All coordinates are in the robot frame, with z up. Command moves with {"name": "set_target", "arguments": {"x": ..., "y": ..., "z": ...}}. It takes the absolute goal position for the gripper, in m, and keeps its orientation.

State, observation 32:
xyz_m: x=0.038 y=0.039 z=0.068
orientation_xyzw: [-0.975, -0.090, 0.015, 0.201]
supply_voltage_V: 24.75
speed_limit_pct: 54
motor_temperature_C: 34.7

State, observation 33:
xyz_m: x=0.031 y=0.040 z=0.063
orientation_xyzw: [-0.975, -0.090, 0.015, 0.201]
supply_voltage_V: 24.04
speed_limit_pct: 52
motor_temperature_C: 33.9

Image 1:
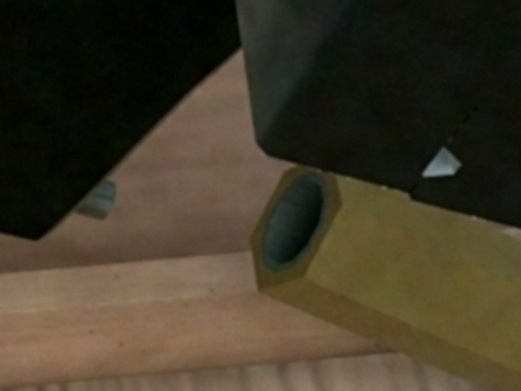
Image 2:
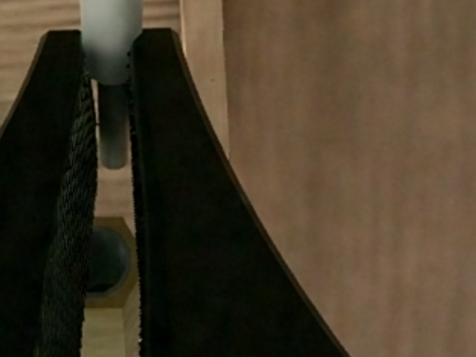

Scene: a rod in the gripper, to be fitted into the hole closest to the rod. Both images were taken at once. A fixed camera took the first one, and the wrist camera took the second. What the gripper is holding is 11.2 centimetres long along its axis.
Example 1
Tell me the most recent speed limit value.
52%
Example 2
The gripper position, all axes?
x=0.031 y=0.040 z=0.063
